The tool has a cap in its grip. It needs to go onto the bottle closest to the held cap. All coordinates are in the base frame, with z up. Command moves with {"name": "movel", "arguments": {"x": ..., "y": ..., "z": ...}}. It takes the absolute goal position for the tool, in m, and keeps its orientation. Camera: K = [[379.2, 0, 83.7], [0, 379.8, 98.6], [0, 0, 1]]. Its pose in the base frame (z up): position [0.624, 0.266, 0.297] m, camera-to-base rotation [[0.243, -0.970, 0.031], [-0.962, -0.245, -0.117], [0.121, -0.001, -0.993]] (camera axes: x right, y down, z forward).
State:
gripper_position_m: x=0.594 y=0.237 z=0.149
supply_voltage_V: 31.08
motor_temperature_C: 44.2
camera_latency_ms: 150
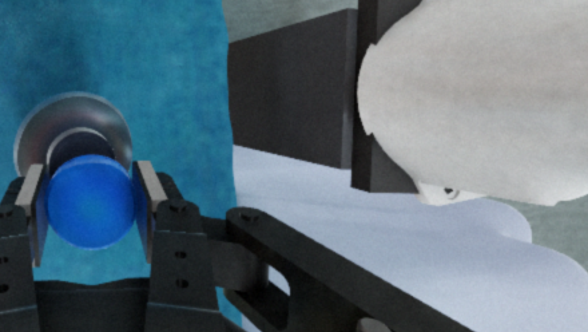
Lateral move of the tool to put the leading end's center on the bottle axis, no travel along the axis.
{"name": "movel", "arguments": {"x": 0.604, "y": 0.242, "z": 0.149}}
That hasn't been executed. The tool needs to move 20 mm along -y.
{"name": "movel", "arguments": {"x": 0.594, "y": 0.217, "z": 0.149}}
